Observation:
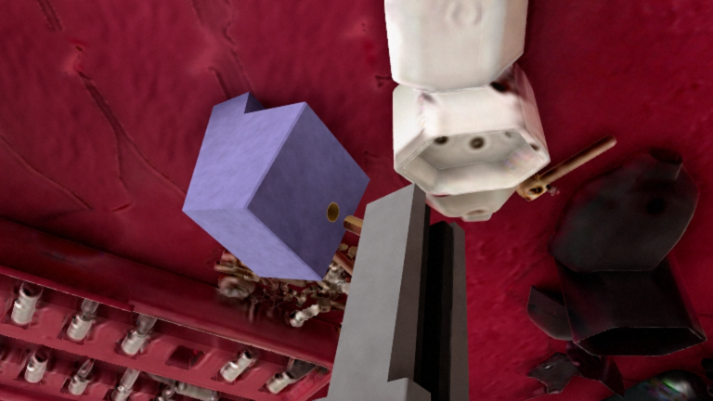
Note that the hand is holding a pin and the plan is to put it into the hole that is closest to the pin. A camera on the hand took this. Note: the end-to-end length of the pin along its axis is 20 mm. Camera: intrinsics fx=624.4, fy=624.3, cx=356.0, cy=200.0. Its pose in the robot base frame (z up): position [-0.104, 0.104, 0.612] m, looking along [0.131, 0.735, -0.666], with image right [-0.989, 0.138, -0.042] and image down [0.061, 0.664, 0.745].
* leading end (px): (347, 221)

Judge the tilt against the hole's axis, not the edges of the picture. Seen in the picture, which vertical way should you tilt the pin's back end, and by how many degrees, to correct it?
Up, 16°

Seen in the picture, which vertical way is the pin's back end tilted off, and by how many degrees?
Down, 16°
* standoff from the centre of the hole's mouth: 6.9 mm
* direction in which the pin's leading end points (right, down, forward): [-0.57, -0.24, 0.79]

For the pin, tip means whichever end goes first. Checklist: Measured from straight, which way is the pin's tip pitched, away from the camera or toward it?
The tip is pitched 13° away from the camera.

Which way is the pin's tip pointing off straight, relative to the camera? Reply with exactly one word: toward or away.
away

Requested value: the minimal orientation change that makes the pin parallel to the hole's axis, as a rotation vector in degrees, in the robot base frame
[8, -19, -1]
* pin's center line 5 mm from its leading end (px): (358, 227)

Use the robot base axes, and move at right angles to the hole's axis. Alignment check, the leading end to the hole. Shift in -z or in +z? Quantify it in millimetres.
-z, 3.1 mm

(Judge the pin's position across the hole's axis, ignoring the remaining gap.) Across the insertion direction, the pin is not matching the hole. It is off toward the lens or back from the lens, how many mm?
Toward the lens, 2.3 mm.

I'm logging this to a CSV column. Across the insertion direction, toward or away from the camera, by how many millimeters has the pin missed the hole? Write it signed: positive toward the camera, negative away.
2.3
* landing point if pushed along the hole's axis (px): (327, 222)

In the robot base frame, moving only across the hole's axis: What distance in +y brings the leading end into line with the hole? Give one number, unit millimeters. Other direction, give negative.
-0.1
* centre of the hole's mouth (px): (333, 212)

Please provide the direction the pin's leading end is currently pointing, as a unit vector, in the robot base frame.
[0.65, 0.34, -0.68]
